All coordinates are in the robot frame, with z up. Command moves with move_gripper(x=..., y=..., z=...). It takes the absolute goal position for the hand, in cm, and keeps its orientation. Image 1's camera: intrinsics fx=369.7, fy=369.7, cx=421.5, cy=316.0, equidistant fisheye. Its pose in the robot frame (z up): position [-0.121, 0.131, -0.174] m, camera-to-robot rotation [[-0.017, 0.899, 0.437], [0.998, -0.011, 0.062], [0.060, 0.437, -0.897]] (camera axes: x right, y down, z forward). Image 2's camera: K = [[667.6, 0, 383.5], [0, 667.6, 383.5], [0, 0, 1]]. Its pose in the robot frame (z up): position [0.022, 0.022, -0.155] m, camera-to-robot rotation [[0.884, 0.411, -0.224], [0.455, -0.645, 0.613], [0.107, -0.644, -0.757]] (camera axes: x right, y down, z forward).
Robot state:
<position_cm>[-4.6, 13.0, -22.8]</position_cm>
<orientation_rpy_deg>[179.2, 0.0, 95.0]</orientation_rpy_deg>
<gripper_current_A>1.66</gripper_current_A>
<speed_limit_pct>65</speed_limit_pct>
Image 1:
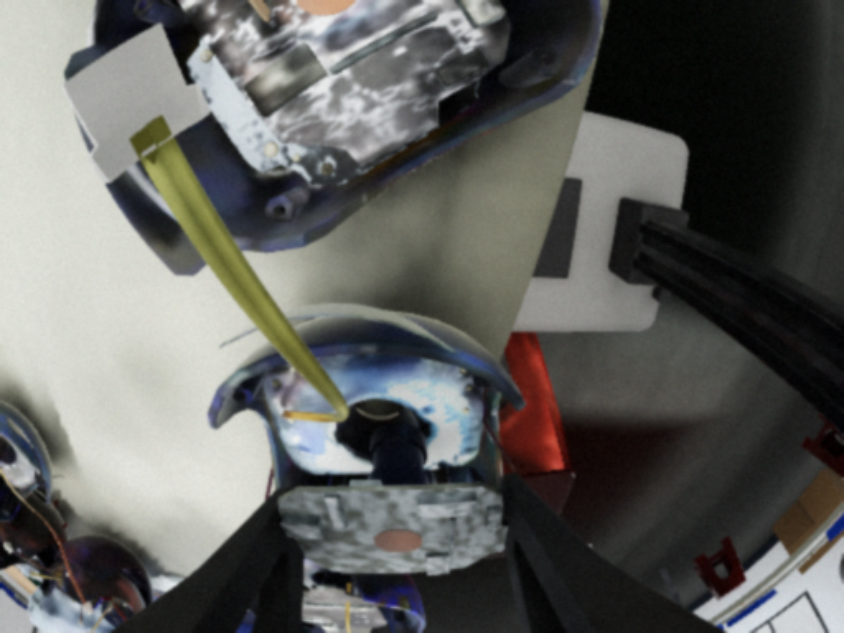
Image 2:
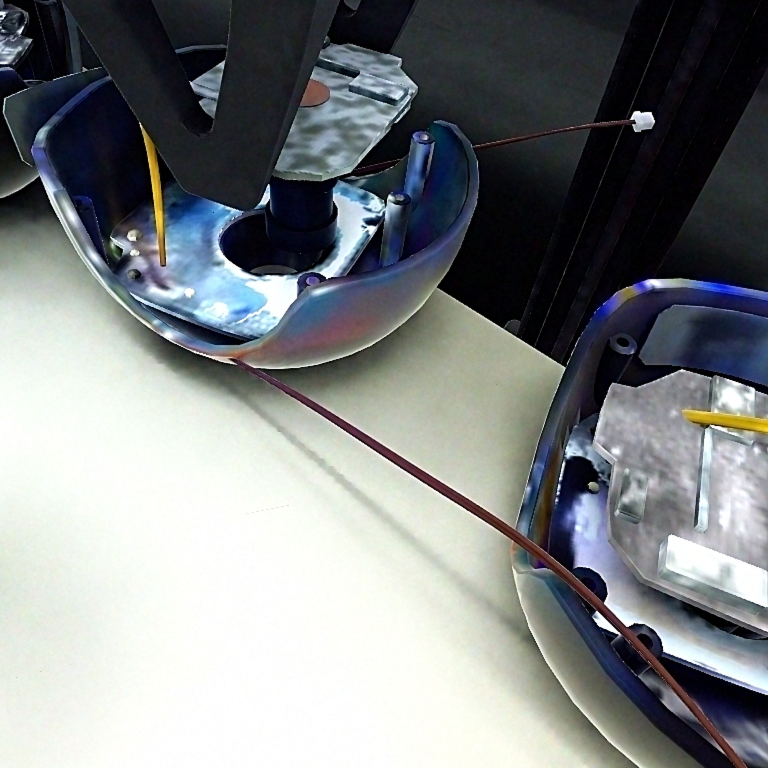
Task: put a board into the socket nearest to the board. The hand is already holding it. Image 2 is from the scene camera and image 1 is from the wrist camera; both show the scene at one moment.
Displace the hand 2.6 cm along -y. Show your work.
Now at [-4.6, 13.0, -22.8]
Move by [0.0, -2.6, 0.0]
x: -4.6 + 0.0 = -4.6
y: 13.0 - 2.6 = 10.4
z: -22.8 + 0.0 = -22.8
=> move_gripper(x=-4.6, y=10.4, z=-22.8)
